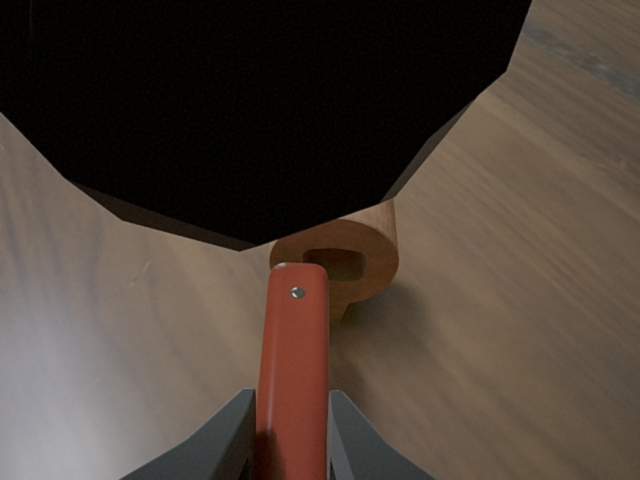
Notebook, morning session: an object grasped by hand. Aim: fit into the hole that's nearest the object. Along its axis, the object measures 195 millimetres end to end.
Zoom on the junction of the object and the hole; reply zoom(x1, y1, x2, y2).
zoom(110, 170, 420, 480)
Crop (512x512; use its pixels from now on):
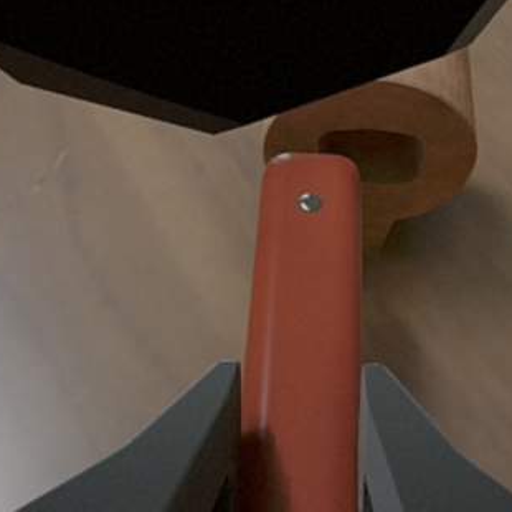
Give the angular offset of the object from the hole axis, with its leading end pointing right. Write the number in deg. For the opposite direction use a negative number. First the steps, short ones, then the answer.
Leading end at (312, 165)
50 mm back along its center line: (300, 421)
If it were straight, that would be at (293, 431)
The difference has a component of 6.5 px right
At about 7.13 px/mm, that's 6.5 / 7.13 = 0.9 mm
Its tail end leans asin(0.9 / 50) = 1° that way, so its leading end points left
Answer: -1
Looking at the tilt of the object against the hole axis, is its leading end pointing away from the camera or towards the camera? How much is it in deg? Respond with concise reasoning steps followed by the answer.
If it were straight, the object would be seen about 49° from end-on
It's seen about 45° from end-on
Its tail end leans 49 - 45 = 4° towards the camera, so its leading end points away from the camera
Answer: away, 4°
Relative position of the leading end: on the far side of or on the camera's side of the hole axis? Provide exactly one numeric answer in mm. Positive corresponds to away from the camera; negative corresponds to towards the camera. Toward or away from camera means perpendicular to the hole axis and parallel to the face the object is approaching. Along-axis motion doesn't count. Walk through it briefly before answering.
Leading end at (312, 165), hole at (369, 156)
Gap along the axis ≈ 6.4 mm
Pushed straight in, it lands at (314, 139)
Its miss has a component of 15.1 px towards the camera
Scale that way ≈ 3.69 px/mm
Offset = 15.1 / 3.69 = 4.1 mm
Answer: -4.1
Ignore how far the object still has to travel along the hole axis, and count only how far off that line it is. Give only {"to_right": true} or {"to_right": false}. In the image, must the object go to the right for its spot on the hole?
{"to_right": true}
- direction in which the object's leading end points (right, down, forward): [0.01, -0.67, 0.74]
